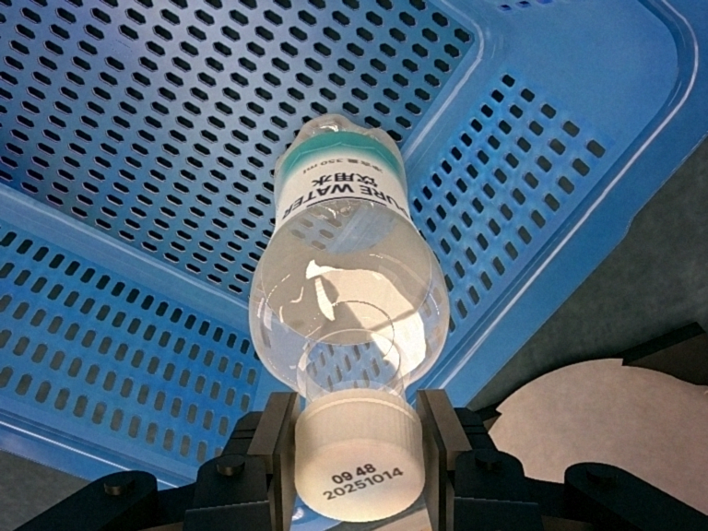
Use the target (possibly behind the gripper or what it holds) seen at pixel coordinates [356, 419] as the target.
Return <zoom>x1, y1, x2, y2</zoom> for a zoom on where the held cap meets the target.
<zoom>260, 320, 470, 530</zoom>
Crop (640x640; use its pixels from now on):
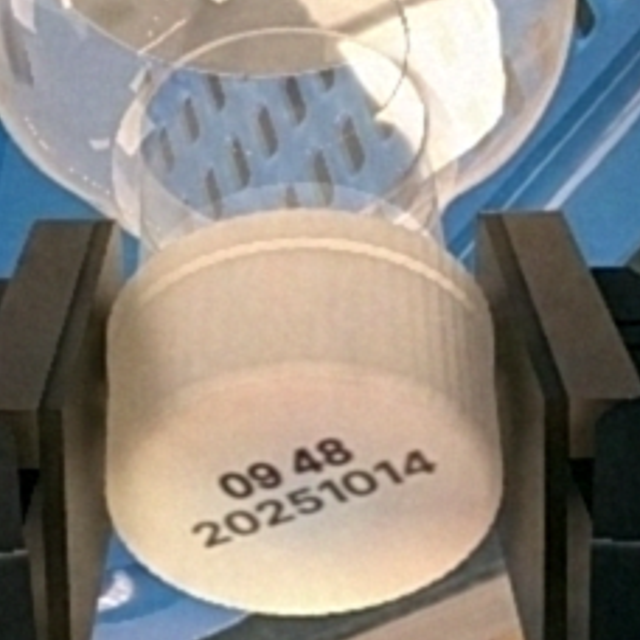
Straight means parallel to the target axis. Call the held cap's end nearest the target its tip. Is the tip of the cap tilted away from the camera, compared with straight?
No
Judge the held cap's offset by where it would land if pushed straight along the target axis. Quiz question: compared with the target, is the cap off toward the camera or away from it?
Away from it
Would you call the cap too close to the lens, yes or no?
No
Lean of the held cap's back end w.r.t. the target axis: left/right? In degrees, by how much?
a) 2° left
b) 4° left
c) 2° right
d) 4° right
a
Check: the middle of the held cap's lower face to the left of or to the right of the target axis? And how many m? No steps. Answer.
0.0001 m right
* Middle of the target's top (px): [295, 303]
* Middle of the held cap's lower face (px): [299, 342]
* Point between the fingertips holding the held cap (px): [300, 357]
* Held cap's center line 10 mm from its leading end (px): [303, 449]
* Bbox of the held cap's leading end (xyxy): [105, 206, 492, 463]
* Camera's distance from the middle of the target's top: 15.2 cm
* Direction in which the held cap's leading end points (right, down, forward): [-0.02, -0.57, 0.82]
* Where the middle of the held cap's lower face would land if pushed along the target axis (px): [298, 326]
